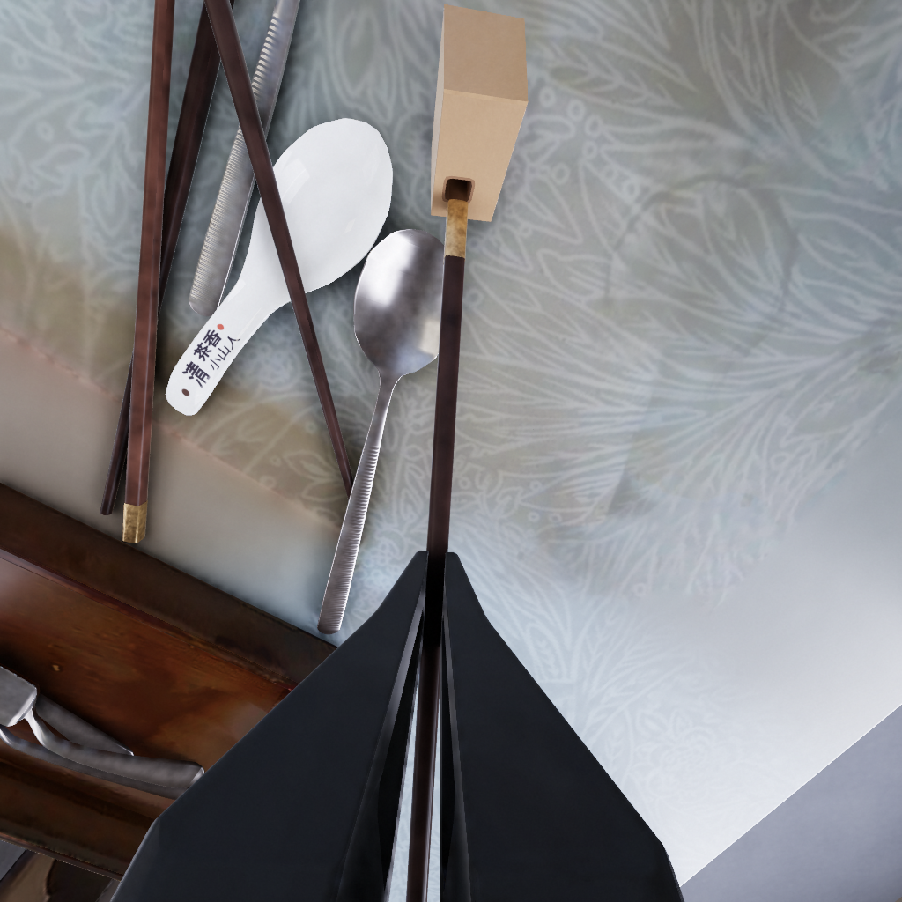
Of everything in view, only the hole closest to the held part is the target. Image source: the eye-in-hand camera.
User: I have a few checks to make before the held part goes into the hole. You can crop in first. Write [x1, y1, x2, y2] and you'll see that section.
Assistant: [400, 130, 540, 270]
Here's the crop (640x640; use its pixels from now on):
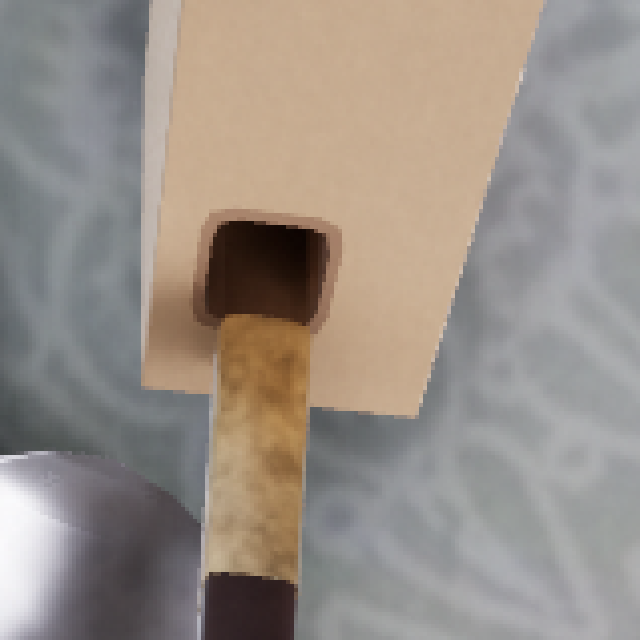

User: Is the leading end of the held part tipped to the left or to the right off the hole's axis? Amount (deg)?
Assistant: 3° right

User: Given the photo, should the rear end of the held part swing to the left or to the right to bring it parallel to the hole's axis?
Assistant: Right

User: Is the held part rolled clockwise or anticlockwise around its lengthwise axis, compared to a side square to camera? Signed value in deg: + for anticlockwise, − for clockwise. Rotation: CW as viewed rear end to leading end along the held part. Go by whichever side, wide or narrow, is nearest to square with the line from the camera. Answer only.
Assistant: -5

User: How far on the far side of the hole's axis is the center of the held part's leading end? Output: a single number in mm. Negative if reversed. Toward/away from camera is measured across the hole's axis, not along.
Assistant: 4

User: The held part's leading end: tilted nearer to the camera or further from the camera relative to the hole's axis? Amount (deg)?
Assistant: 0°

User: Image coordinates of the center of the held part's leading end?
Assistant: [262, 345]

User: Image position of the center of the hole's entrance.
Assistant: [266, 276]

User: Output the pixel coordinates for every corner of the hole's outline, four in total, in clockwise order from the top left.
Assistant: [215, 217], [334, 231], [313, 330], [200, 317]

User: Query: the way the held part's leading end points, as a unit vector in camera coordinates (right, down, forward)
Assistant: [0.05, -0.98, 0.18]

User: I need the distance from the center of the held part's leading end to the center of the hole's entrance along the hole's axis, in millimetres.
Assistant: 2

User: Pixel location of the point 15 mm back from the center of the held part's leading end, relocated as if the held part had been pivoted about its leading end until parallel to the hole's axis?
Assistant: [263, 521]

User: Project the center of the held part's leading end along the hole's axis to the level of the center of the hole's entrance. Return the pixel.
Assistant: [262, 323]
